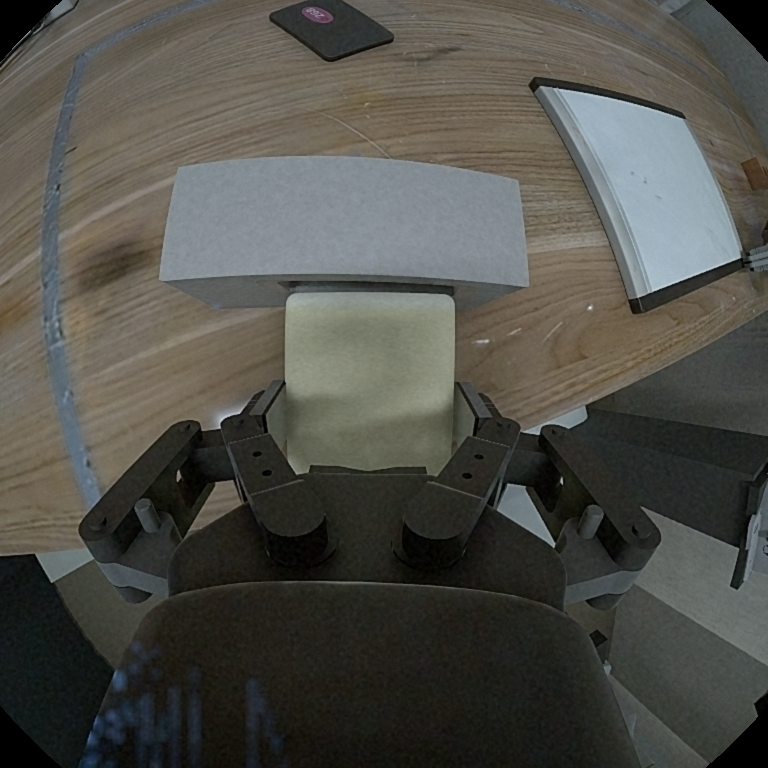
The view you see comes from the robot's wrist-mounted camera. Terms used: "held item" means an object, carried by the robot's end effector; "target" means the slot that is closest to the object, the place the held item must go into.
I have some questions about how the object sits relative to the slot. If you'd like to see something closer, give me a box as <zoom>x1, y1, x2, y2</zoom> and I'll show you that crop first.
<zoom>150, 240, 530, 620</zoom>
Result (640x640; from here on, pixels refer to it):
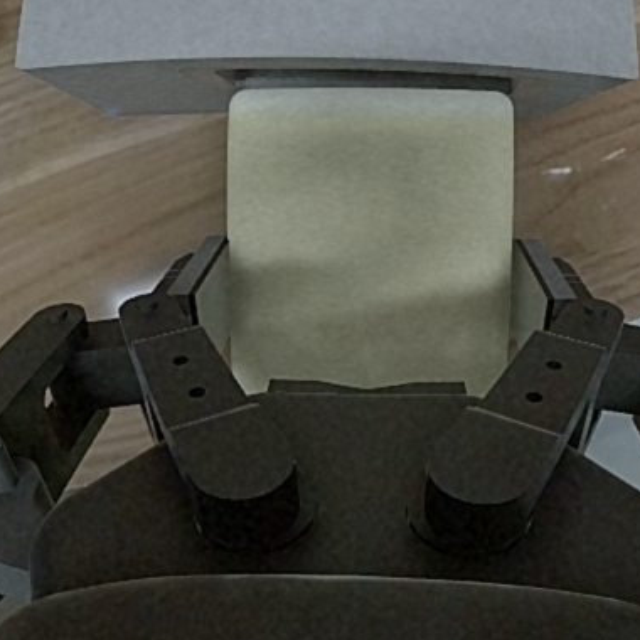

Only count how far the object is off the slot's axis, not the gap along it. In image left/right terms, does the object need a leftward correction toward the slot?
Yes

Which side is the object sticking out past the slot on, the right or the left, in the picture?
right

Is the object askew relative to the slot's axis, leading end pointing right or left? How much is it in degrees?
Right, 1°

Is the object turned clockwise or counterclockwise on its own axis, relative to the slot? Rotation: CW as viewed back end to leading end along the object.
Counterclockwise

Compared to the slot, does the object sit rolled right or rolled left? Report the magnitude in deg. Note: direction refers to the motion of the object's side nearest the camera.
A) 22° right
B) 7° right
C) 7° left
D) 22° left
C

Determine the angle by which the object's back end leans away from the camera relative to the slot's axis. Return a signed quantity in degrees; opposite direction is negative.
1

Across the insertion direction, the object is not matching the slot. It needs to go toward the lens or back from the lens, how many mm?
Toward the lens, 7.8 mm.
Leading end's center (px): (376, 91)
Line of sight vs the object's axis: 79°

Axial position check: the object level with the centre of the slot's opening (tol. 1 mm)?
Yes
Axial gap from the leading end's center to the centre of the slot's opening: 1.0 mm
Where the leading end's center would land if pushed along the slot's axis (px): (376, 87)
